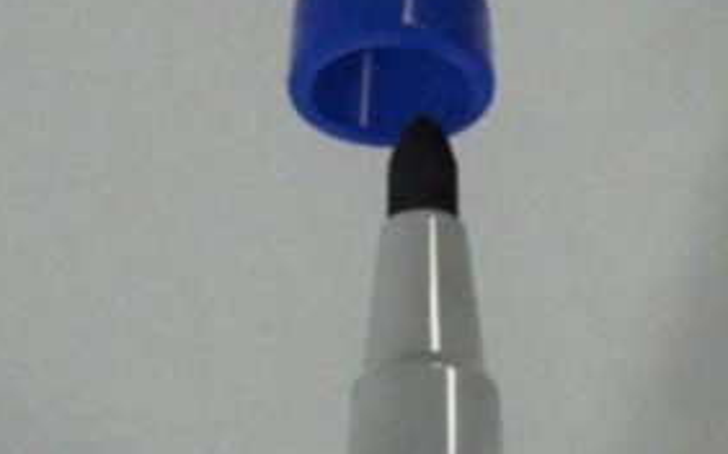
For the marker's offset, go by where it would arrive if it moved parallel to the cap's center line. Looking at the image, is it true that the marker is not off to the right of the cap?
No
